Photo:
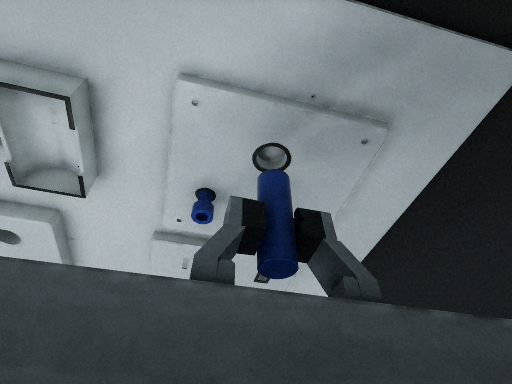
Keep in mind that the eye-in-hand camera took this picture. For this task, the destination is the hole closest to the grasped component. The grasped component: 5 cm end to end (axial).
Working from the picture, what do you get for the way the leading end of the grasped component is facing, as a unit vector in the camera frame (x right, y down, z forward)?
[0.00, -0.73, 0.68]
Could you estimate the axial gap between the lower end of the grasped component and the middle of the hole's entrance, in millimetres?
23 mm
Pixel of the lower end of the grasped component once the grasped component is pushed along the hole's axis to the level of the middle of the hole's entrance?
[272, 151]
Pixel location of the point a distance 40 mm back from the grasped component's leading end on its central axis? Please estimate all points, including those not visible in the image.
[276, 248]
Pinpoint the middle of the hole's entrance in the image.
[271, 158]
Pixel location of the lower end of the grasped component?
[273, 180]
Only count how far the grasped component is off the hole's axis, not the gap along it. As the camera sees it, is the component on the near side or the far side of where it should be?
the near side
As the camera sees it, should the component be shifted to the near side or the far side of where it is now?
the far side
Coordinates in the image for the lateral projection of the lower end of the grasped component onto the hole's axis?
[272, 187]
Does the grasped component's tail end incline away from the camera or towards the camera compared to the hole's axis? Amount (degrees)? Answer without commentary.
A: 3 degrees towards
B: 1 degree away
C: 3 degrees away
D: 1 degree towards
C
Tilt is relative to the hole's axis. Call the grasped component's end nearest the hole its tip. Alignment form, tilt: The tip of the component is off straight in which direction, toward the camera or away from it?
The tip is off straight by 3° toward the camera.
